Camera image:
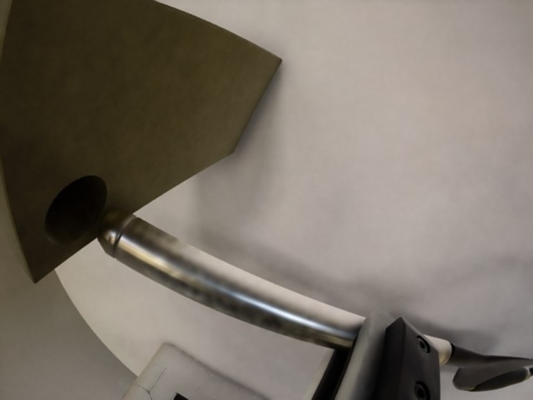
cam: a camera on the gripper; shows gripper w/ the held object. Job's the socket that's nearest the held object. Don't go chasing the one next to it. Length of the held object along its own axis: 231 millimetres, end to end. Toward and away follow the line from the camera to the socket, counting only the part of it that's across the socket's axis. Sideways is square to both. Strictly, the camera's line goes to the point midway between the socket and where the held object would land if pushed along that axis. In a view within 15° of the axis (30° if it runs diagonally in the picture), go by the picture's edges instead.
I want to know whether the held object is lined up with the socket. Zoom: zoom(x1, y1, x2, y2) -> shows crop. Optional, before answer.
zoom(0, 70, 300, 370)
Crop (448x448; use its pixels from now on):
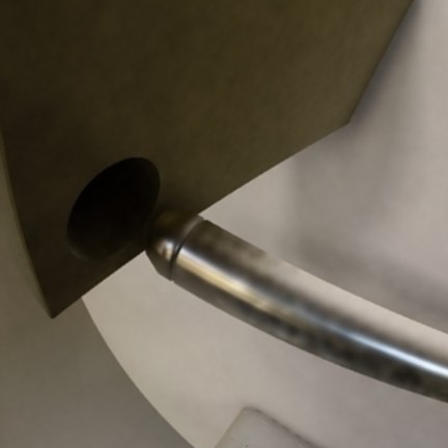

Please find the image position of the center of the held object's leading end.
(155, 229)

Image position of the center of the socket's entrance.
(116, 211)

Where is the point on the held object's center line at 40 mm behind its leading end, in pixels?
(387, 359)

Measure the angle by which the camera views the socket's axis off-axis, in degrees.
54.5 deg

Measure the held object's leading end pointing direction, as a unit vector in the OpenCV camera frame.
[-0.87, -0.48, -0.11]

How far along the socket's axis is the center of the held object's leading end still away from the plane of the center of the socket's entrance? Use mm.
0 mm

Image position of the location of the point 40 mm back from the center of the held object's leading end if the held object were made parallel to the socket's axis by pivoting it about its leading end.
(377, 392)

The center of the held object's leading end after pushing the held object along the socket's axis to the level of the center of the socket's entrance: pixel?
(154, 227)

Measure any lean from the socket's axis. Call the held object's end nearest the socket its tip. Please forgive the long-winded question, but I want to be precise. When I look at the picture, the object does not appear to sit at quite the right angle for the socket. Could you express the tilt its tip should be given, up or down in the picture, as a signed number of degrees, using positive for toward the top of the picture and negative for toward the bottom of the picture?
+7.6°

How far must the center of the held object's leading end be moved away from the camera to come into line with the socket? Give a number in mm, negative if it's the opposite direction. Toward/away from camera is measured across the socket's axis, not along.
-11

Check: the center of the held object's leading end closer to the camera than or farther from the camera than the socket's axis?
Farther

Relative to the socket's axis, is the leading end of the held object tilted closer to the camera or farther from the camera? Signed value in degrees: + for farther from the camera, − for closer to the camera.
-5.3

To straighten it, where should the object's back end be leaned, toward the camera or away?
It should be leaned toward the camera.
